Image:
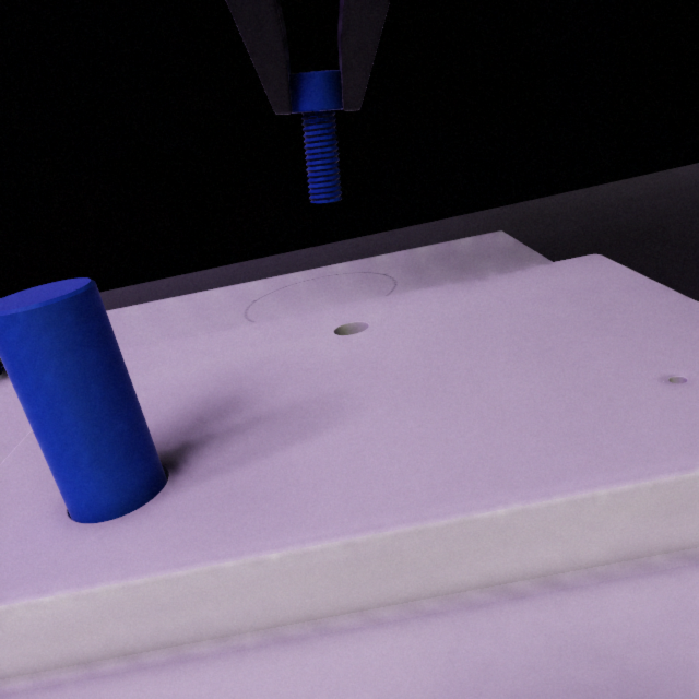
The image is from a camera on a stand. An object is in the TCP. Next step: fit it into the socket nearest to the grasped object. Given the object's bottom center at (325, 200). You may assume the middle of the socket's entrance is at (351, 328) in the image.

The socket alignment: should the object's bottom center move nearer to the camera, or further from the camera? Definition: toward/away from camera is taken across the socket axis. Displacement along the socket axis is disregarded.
nearer
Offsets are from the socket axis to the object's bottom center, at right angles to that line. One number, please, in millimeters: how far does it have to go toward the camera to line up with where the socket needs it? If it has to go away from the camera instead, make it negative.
+2.2 mm
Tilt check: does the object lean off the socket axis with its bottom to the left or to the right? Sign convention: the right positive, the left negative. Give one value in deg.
-6.9
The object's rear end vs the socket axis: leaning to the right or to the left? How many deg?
right, 6.9°
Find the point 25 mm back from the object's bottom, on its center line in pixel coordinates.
(316, 89)
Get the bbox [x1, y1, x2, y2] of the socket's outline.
[334, 321, 367, 334]
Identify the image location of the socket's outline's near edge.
(352, 333)
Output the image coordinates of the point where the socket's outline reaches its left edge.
(334, 331)
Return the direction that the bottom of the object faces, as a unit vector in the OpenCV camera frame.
[0.07, 0.93, 0.37]
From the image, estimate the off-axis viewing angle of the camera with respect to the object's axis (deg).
82.2°
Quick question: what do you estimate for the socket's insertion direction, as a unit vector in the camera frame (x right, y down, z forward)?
[0.19, 0.91, 0.36]
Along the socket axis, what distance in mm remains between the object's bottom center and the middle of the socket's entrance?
32.8 mm
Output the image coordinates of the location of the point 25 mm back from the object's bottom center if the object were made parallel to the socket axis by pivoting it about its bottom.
(303, 91)
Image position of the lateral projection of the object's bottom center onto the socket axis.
(325, 201)
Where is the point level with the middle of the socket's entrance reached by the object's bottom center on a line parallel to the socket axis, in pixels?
(351, 325)
